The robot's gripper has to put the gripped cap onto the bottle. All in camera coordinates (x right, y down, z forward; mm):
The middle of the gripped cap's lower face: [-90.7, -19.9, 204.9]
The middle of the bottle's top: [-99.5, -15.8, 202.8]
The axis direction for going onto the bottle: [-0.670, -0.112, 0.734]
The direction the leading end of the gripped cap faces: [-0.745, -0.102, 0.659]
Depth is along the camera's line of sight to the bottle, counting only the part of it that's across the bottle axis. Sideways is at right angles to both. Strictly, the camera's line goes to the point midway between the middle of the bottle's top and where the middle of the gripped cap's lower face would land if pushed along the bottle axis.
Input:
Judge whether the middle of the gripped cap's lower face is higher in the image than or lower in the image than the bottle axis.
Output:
Higher
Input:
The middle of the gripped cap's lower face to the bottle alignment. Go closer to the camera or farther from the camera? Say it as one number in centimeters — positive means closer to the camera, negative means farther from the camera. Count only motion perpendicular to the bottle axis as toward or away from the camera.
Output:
0.7
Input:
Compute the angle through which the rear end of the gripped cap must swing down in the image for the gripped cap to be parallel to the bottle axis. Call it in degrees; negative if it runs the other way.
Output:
1
